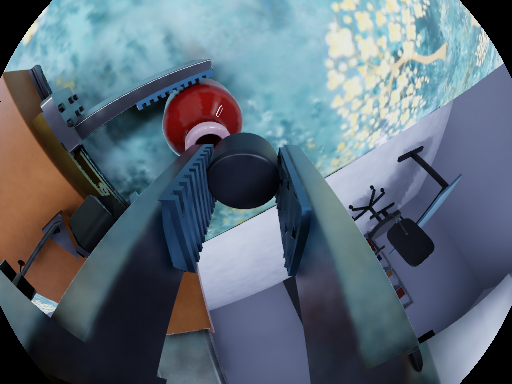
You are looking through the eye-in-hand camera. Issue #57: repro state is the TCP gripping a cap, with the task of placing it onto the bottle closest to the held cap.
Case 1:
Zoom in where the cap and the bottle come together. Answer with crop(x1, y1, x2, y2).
crop(150, 50, 330, 230)
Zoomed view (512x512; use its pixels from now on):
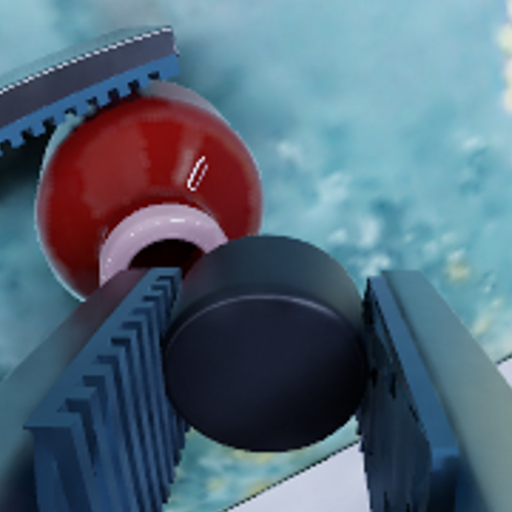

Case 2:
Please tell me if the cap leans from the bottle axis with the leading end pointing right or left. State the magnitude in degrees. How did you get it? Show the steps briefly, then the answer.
Leading end at (268, 319)
10 mm back along its center line: (264, 363)
If it were straight, that would be at (292, 365)
The difference has a component of 25.4 px left
At about 8.08 px/mm, that's 25.4 / 8.08 = 3.1 mm
Its rear end leans asin(3.1 / 10) = 18° that way, so its leading end points right
Answer: 18° right

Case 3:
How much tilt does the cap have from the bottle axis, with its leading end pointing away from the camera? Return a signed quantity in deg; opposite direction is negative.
+9

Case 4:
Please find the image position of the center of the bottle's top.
(169, 282)

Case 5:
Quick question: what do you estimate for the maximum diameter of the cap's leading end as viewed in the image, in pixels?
188

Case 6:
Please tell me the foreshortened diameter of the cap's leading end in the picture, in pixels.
158

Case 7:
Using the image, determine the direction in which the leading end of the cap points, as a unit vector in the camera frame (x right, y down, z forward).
[0.01, -0.66, 0.75]

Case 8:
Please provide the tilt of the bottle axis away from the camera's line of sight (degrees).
32

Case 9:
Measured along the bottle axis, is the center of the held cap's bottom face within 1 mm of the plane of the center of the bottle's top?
No

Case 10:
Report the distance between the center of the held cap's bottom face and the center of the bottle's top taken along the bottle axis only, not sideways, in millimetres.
15.5

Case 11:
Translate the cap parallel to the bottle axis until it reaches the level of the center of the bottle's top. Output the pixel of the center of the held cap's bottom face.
(241, 264)
